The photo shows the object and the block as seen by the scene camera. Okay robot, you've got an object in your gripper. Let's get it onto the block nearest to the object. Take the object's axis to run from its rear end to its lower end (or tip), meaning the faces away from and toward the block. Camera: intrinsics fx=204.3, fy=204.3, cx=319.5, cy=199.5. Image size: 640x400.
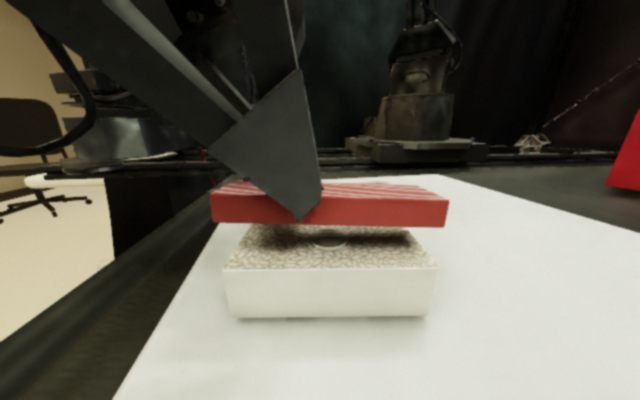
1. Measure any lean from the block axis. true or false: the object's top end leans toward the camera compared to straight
false

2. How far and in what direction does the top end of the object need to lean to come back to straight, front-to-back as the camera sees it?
4° toward the camera

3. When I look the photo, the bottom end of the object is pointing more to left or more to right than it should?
left

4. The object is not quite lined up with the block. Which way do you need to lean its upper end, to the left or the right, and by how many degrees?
To the left, 2°
